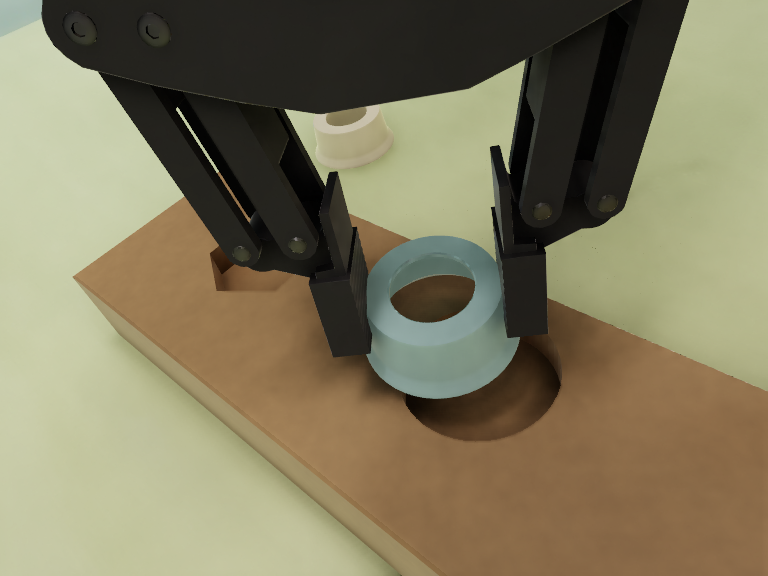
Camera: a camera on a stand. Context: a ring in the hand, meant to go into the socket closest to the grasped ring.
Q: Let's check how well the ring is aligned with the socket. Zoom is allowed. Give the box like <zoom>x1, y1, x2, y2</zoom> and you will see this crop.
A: <zoom>290, 200, 640, 550</zoom>
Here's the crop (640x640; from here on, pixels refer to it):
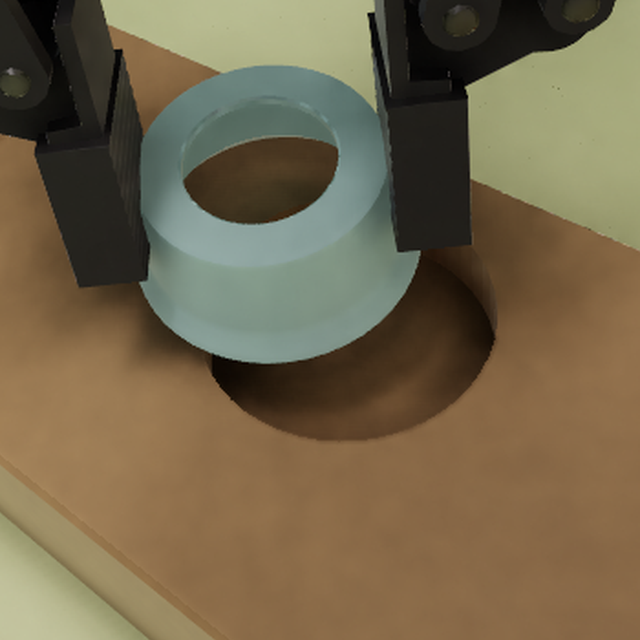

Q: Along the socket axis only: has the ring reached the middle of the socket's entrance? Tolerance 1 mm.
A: no

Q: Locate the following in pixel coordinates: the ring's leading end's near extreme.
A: x=296, y=362

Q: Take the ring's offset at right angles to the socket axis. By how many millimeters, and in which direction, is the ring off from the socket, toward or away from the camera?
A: 7.6 mm away from the camera

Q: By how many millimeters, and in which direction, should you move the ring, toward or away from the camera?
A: 7.6 mm toward the camera

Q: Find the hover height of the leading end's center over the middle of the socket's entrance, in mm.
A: 6.9 mm

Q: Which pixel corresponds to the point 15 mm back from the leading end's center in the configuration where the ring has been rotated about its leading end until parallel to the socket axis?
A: x=257, y=152

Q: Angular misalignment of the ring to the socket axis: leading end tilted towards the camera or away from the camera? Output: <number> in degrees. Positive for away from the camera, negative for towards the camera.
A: +5

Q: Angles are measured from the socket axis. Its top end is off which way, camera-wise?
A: Toward the camera.

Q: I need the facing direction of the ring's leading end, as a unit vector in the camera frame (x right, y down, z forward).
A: [0.19, 0.61, 0.77]

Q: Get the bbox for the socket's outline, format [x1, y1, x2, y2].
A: [199, 197, 497, 441]

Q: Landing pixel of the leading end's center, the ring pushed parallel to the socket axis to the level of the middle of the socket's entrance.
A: x=282, y=269

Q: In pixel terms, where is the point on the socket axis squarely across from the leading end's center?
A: x=338, y=274

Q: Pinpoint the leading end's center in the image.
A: x=275, y=235

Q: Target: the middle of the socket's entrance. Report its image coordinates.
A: x=343, y=308
